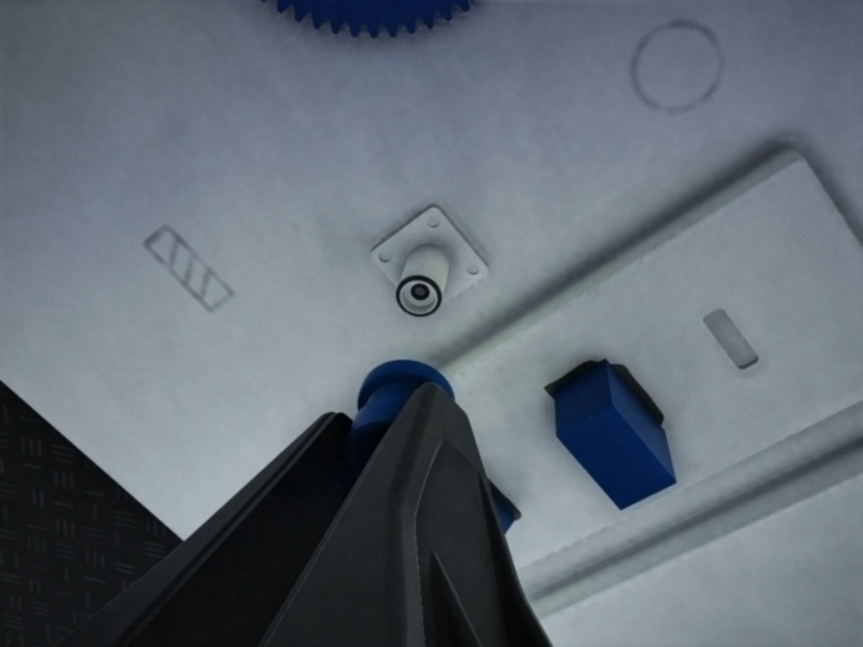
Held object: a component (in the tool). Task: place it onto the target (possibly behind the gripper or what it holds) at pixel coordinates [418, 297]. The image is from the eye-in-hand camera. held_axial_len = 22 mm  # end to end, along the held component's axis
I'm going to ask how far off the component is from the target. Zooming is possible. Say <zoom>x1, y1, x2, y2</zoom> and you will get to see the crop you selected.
<zoom>270, 200, 530, 460</zoom>
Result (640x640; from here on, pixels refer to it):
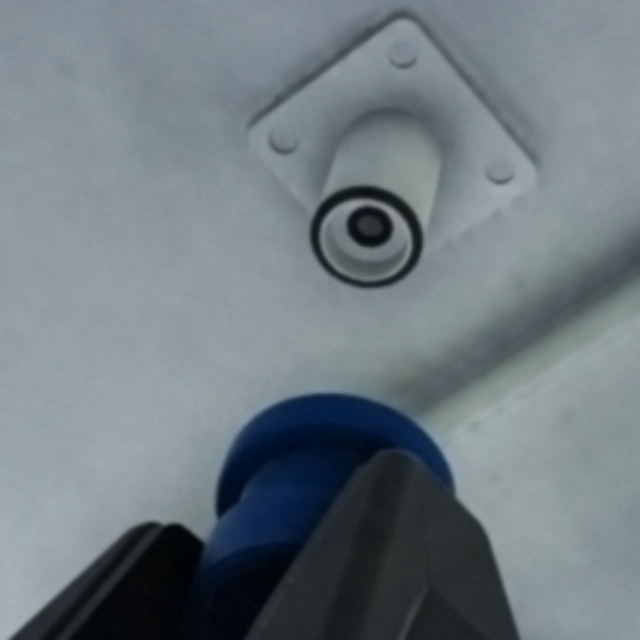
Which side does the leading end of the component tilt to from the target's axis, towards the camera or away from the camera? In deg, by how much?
Towards, 1°
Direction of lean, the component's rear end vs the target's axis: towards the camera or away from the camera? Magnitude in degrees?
Away, 1°
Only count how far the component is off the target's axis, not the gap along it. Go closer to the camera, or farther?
Closer.
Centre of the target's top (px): x=365, y=240
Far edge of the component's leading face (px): x=313, y=579
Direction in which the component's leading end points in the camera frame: [0.13, -0.49, 0.86]
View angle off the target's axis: 28°
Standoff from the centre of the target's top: 29 mm
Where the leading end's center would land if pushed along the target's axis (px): x=397, y=268
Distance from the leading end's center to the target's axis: 3 mm
